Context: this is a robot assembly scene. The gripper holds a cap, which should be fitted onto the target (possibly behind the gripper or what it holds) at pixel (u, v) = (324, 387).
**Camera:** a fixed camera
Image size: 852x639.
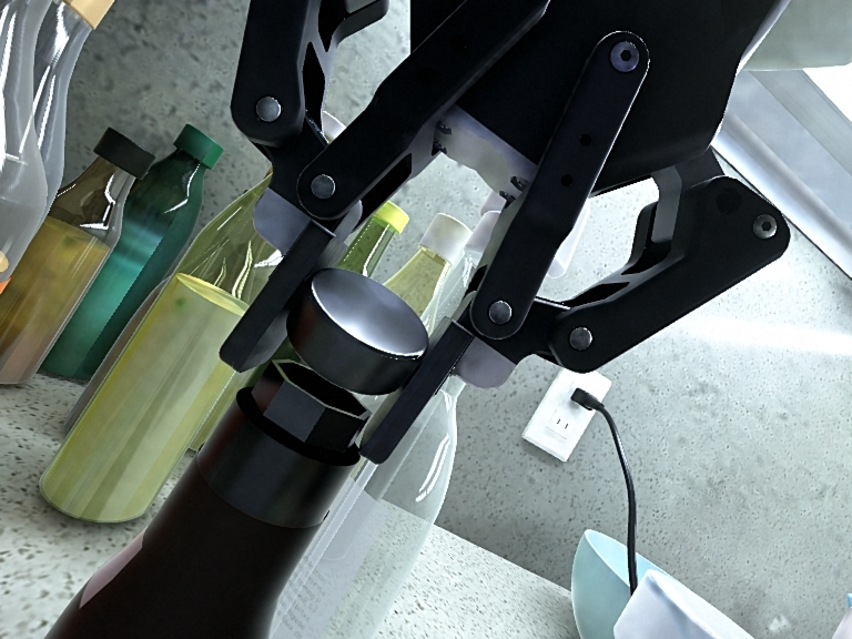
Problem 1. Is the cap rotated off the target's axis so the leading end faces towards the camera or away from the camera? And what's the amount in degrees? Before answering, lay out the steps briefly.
If it were straight, the cap would be seen about 83° from end-on
It's seen about 57° from end-on
Its upper end leans 83 - 57 = 26° towards the camera, so its leading end points away from the camera
=> away, 26°
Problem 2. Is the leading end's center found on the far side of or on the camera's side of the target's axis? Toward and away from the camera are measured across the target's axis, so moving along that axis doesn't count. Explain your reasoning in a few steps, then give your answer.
Leading end at (348, 346), target at (324, 387)
Gap along the axis ≈ 11.0 mm
Pushed straight on, it lands at (324, 385)
Its miss has a component of 2.8 px away from the camera
Scale that way ≈ 0.96 px/mm
Offset = 2.8 / 0.96 = 2.9 mm
=> far side
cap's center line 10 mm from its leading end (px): (368, 316)
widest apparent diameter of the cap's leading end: 134 px
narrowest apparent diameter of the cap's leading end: 74 px
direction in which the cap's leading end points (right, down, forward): [-0.55, 0.74, 0.40]
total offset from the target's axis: 2.9 mm
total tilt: 26°
